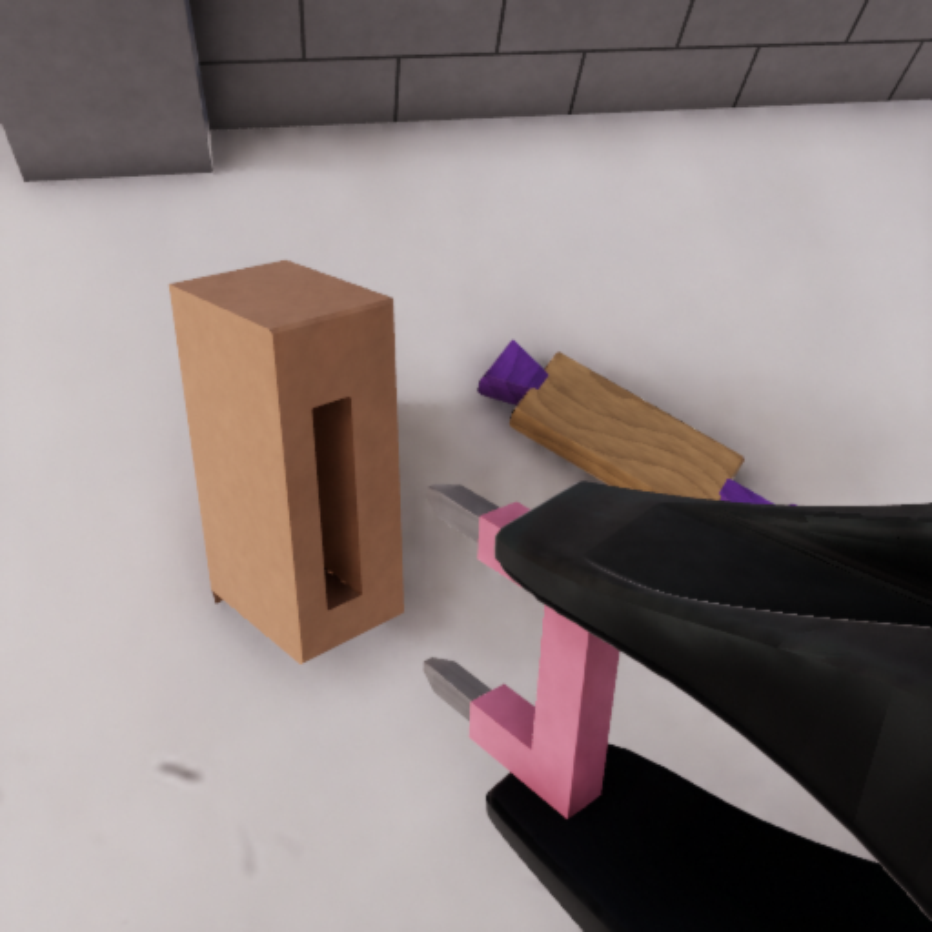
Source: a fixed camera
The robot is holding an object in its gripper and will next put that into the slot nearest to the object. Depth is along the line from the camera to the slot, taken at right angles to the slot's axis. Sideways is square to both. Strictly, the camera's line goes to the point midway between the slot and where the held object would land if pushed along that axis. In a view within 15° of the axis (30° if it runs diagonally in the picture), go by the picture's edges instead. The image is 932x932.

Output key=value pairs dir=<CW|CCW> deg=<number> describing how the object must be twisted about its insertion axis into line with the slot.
dir=CCW deg=2
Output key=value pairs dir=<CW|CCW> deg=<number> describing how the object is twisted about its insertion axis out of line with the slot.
dir=CW deg=2
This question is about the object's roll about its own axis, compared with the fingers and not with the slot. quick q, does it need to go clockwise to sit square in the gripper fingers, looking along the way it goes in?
no
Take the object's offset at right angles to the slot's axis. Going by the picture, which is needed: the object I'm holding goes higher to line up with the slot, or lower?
higher
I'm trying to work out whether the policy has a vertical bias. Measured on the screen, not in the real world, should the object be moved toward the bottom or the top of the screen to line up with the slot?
Top
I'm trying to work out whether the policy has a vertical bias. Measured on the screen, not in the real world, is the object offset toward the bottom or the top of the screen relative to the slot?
Bottom
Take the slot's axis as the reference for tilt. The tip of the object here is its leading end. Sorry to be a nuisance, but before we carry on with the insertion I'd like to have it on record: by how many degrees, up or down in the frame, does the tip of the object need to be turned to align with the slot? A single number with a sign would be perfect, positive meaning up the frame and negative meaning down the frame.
-2°
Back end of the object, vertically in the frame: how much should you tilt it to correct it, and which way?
2°, up
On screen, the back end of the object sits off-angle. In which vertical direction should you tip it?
Up
